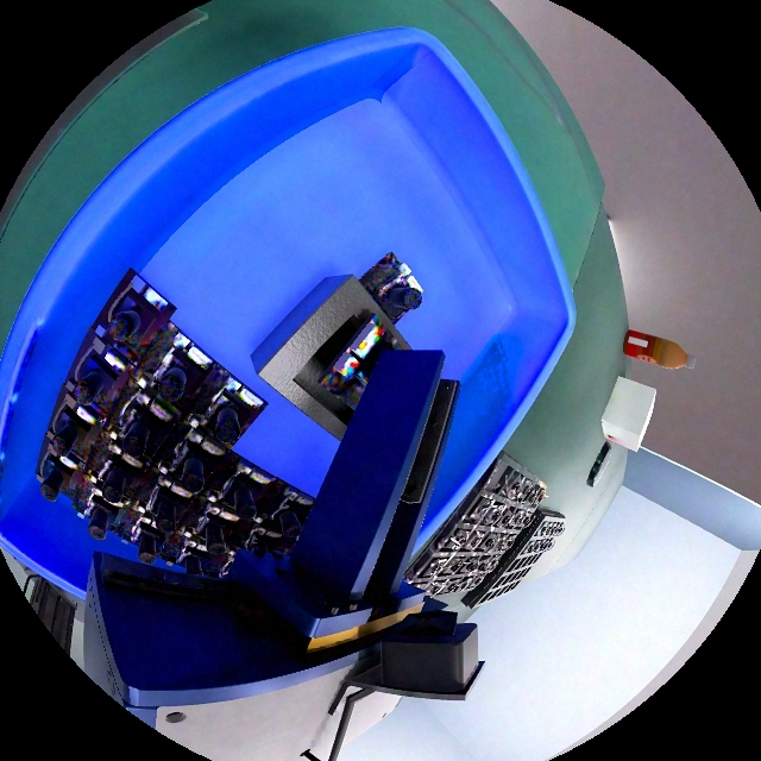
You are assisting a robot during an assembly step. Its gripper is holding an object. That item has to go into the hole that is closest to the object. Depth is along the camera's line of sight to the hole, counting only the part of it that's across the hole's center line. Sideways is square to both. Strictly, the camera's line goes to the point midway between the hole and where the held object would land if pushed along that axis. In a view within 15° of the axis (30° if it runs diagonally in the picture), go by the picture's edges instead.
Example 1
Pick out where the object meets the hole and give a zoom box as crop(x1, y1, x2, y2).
crop(250, 230, 460, 440)
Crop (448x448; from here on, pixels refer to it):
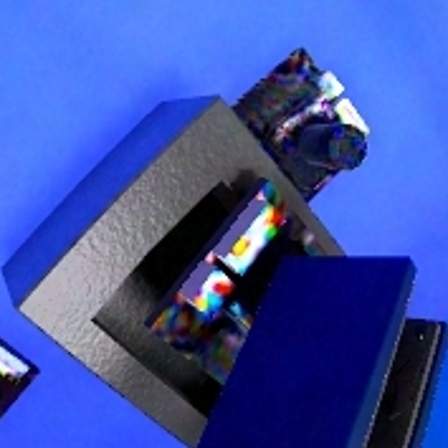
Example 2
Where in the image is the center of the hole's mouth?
(215, 307)
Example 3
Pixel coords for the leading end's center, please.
(252, 297)
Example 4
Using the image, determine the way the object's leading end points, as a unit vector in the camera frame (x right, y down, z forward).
[-0.63, -0.36, 0.69]
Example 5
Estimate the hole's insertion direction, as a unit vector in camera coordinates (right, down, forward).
[-0.49, -0.28, 0.83]
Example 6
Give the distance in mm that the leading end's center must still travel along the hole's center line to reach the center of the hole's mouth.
5.4 mm
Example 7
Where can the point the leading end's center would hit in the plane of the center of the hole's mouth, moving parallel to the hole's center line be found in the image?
(241, 291)
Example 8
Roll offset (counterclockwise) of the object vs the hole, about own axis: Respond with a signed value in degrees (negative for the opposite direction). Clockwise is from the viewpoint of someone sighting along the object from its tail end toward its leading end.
3
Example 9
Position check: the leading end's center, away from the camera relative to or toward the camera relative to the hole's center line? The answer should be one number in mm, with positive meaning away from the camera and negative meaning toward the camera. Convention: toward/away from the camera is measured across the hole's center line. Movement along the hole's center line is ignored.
3.7
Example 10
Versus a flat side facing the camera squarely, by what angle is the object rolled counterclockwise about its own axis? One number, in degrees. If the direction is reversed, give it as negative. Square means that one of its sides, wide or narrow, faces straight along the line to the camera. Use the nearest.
-11
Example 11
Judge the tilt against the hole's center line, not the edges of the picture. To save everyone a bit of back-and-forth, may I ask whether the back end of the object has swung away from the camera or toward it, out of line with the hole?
Away
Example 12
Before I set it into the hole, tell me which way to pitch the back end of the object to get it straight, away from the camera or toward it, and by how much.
Toward the camera by 12°
